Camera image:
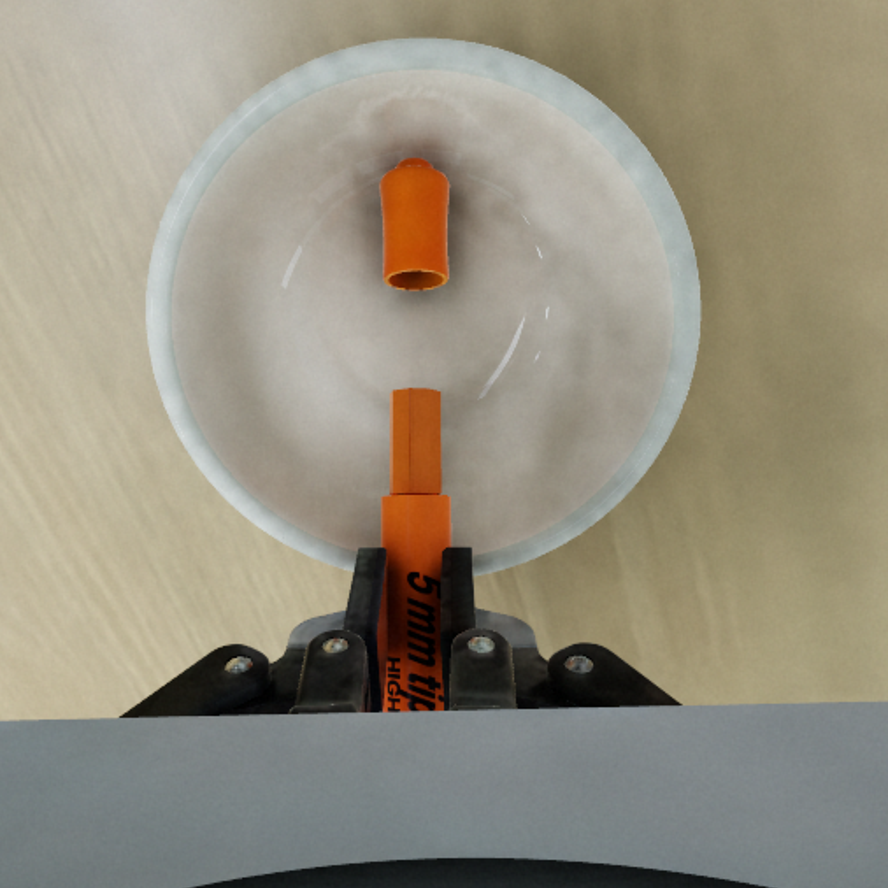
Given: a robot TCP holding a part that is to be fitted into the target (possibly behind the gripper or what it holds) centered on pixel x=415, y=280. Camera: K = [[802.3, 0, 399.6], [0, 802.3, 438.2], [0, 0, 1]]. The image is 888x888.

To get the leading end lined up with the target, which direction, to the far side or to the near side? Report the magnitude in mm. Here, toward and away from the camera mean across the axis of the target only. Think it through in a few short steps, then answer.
Leading end at [415, 392], target at [415, 280]
Gap along the axis ≈ 31.0 mm
Pushed straight in, it lands at [413, 278]
Its miss has a component of 2.3 px to the near side
Scale that way ≈ 1.24 px/mm
Offset = 2.3 / 1.24 = 1.9 mm
Answer: 1.9 mm to the far side
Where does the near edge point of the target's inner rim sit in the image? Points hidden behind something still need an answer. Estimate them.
[415, 270]
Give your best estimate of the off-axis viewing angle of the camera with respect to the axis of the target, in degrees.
71
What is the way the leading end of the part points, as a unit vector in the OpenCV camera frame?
[0.00, -0.99, 0.13]
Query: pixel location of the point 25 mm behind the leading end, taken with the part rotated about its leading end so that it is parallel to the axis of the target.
[416, 488]
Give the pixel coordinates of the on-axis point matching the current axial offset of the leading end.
[417, 394]
